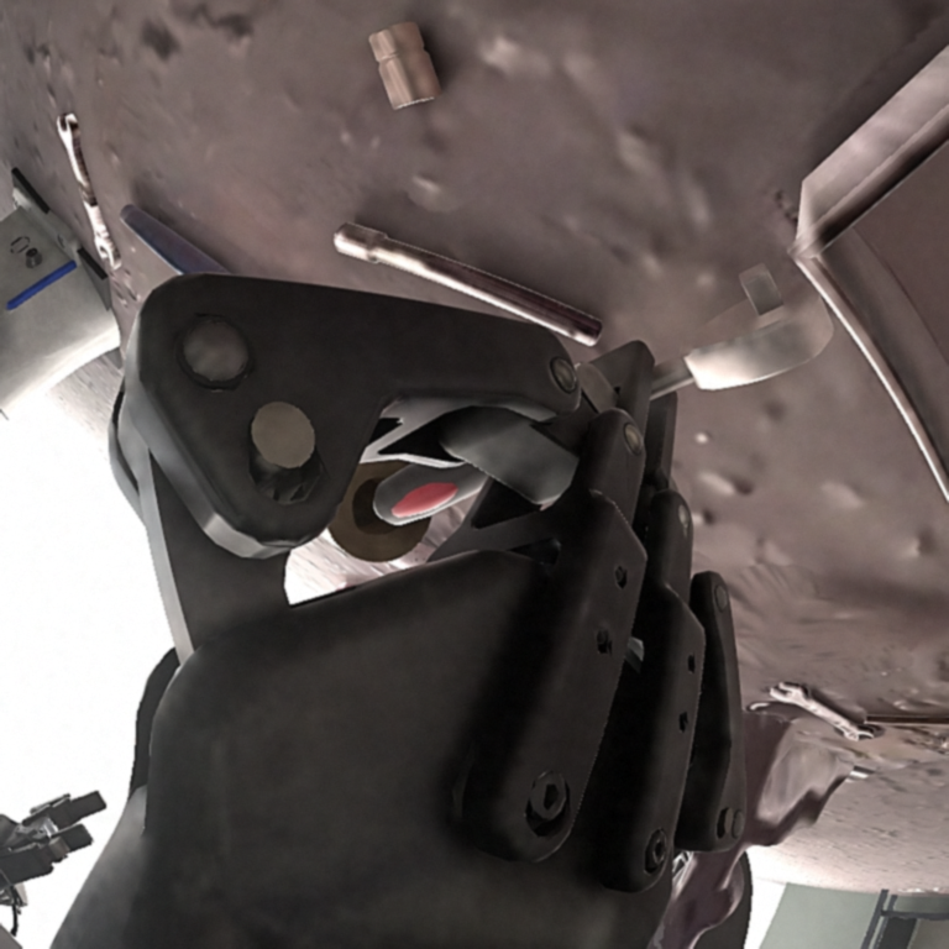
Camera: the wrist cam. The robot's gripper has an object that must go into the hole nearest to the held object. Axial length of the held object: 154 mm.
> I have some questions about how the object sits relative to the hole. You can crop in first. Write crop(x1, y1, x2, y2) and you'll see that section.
crop(290, 420, 480, 610)
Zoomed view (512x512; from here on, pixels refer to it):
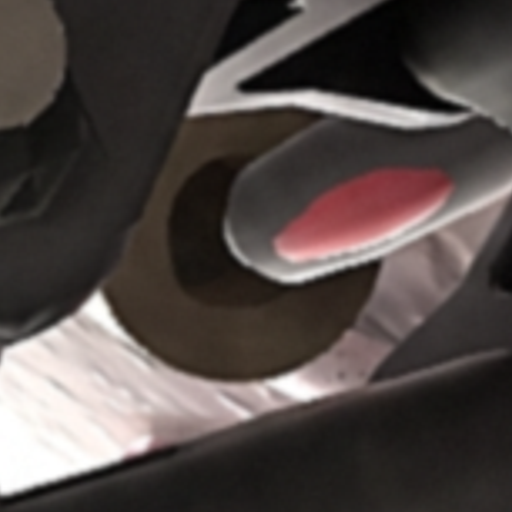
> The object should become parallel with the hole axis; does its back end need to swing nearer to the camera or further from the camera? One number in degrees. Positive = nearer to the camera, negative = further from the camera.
16
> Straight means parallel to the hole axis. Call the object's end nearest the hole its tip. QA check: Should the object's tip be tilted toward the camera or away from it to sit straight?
The tip should be tilted 16° away from the camera.
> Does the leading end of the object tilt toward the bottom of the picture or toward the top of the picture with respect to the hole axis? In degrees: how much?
down, 20°
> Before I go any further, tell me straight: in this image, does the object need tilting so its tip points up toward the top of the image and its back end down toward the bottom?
Yes
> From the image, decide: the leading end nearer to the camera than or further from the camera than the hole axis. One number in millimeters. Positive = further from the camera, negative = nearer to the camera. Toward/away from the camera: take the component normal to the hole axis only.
0.1
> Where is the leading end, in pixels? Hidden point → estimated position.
(253, 232)
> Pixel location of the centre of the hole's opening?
(242, 231)
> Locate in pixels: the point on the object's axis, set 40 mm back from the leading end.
(443, 145)
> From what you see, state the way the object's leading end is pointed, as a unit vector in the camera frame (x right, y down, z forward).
[-0.68, 0.30, 0.66]
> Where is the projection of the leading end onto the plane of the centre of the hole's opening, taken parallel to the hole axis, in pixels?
(243, 231)
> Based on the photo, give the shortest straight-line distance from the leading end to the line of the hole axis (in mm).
0.1 mm
